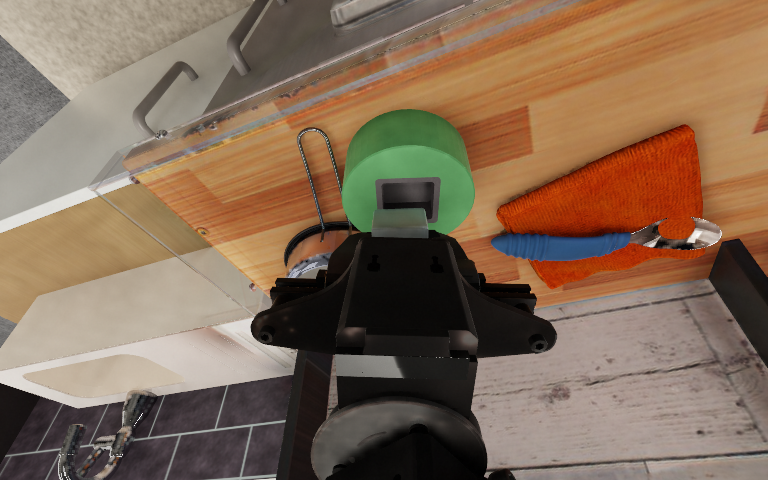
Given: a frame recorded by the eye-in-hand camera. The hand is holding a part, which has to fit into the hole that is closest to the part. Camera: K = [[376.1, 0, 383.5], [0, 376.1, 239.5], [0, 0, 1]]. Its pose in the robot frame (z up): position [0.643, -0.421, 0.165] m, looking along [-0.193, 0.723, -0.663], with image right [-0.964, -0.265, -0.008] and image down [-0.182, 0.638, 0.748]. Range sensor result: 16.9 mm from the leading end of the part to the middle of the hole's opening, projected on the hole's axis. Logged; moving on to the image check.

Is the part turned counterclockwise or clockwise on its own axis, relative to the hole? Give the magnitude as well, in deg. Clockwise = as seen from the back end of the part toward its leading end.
1° counterclockwise
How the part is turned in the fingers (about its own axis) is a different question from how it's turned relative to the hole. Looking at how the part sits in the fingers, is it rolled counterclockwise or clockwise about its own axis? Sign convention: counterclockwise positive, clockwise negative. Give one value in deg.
4
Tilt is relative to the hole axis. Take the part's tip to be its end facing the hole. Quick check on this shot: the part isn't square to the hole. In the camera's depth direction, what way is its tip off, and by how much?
Away from the camera, 23°
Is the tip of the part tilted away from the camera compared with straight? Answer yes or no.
yes
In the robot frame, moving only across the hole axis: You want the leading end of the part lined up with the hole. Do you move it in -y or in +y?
-y
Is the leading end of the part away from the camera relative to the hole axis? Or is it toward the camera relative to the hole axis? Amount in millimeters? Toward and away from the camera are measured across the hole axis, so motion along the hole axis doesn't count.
3 mm away
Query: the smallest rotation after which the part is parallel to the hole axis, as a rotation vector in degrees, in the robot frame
[-21, -7, 0]
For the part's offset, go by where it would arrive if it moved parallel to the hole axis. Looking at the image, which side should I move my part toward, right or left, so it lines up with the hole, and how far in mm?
Right, 5 mm
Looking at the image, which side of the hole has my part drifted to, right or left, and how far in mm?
Left, 5 mm
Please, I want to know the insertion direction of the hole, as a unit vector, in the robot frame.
[0.00, 0.00, -1.00]
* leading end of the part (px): (399, 231)
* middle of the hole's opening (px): (407, 202)
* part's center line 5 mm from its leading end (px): (400, 235)
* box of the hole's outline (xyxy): [381, 181, 434, 220]
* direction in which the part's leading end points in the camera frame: [0.03, -0.44, 0.90]
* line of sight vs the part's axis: 25°
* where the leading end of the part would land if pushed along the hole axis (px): (399, 207)
